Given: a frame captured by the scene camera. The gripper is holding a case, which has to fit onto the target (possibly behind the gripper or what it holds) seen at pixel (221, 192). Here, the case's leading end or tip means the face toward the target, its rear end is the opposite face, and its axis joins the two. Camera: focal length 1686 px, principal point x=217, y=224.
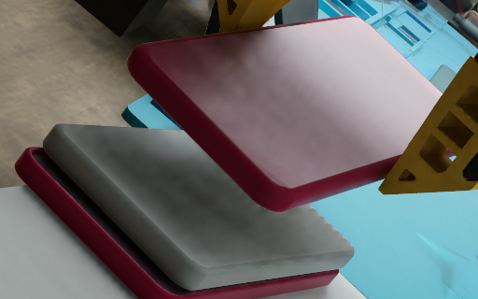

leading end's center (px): x=311, y=112
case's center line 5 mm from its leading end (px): x=319, y=101
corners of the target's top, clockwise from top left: x=51, y=119, x=236, y=130, x=362, y=252, x=201, y=272
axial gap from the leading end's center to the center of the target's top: 38 mm
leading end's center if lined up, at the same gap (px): x=291, y=107
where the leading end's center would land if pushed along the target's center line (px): x=242, y=194
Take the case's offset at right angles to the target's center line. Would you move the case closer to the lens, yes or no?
Yes
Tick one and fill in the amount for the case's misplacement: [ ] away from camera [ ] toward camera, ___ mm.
Away from camera, 14 mm
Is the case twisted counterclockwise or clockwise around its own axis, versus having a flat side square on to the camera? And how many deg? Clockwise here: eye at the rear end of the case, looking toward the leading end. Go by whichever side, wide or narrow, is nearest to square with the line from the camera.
clockwise, 18.1 degrees
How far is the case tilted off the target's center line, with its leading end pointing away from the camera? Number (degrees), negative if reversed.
10.7
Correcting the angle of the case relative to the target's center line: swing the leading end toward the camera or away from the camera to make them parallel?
toward
